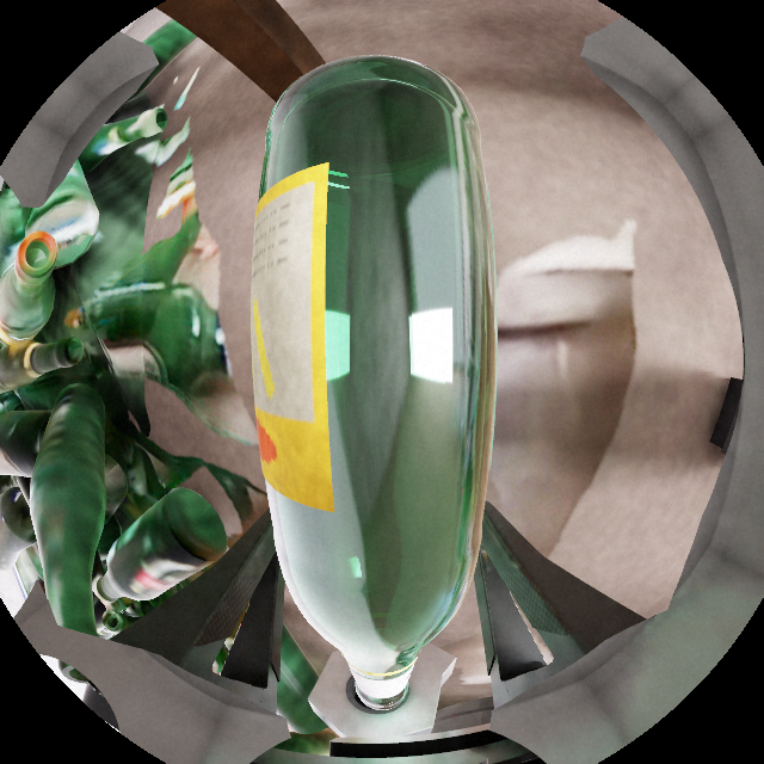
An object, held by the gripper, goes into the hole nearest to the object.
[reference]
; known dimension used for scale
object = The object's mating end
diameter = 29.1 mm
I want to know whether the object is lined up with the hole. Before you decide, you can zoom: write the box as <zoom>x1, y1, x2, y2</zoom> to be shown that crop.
<zoom>280, 590, 450, 760</zoom>
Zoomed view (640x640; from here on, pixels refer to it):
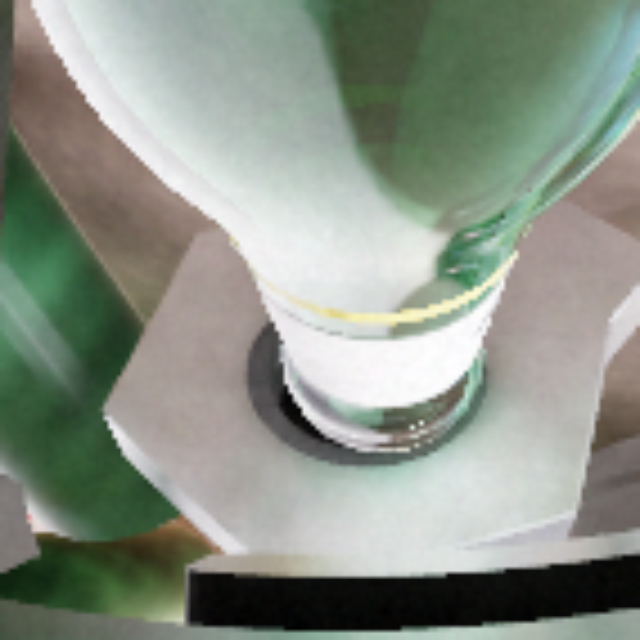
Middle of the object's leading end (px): (384, 388)
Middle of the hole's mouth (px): (366, 372)
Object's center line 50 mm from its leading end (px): (379, 251)
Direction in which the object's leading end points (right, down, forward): [0.01, 0.99, 0.13]
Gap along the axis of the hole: 0.7 mm
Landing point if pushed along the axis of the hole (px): (384, 389)
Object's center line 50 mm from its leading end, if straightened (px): (379, 249)
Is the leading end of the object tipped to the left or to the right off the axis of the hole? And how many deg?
0°
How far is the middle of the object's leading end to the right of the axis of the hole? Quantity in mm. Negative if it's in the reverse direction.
2.5
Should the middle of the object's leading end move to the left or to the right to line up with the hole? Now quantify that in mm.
Left, 2.5 mm
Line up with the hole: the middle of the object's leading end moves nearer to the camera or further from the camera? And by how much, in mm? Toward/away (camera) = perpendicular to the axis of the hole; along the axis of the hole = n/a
Further, 3.7 mm
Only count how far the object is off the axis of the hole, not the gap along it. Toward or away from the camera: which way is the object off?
Toward the camera
